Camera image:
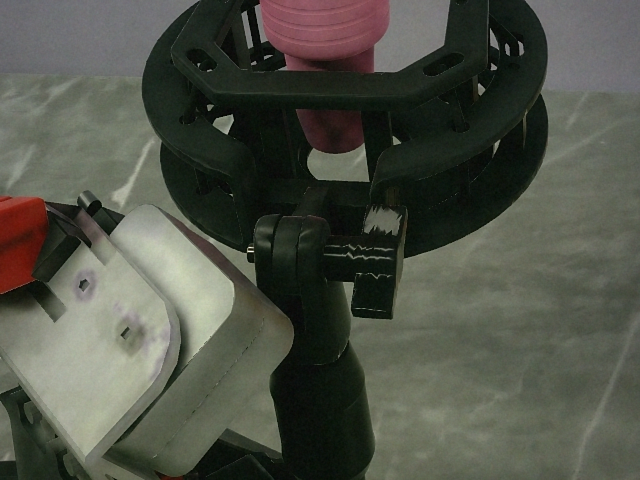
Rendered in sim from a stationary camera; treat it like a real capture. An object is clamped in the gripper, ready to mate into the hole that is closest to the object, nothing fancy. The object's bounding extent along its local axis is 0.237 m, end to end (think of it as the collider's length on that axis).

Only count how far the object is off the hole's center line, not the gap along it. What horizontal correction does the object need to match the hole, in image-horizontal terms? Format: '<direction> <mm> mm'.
right 4 mm
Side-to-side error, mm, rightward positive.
-4 mm
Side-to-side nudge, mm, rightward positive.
4 mm
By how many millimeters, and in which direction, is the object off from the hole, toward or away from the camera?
6 mm toward the camera
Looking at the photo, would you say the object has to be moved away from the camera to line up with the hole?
Yes
